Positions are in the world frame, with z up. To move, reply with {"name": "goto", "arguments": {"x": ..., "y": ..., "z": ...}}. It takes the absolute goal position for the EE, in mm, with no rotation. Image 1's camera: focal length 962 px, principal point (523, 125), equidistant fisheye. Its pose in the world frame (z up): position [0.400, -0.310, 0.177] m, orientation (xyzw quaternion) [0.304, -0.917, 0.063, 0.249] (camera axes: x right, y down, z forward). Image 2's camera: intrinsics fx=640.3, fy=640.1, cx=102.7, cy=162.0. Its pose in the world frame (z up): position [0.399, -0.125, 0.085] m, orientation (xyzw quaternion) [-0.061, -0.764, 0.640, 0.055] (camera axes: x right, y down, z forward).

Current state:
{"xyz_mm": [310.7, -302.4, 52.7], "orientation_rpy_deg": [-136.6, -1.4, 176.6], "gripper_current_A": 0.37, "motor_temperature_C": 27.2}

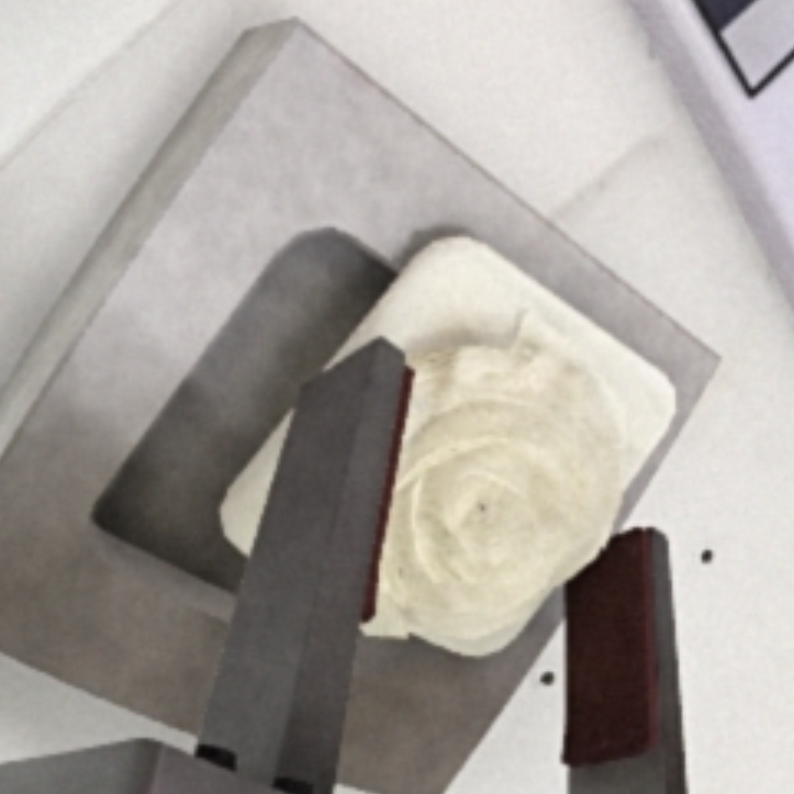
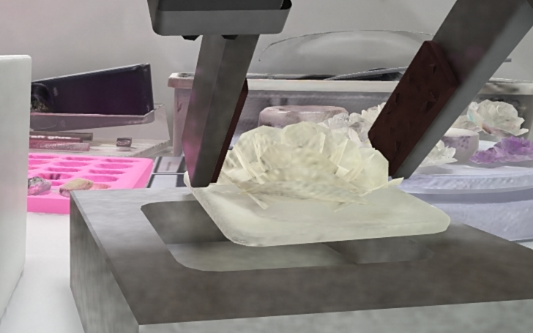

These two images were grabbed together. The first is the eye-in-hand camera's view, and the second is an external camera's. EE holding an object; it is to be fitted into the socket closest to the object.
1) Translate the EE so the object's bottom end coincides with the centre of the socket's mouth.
{"name": "goto", "arguments": {"x": 326.0, "y": -290.6, "z": 49.0}}
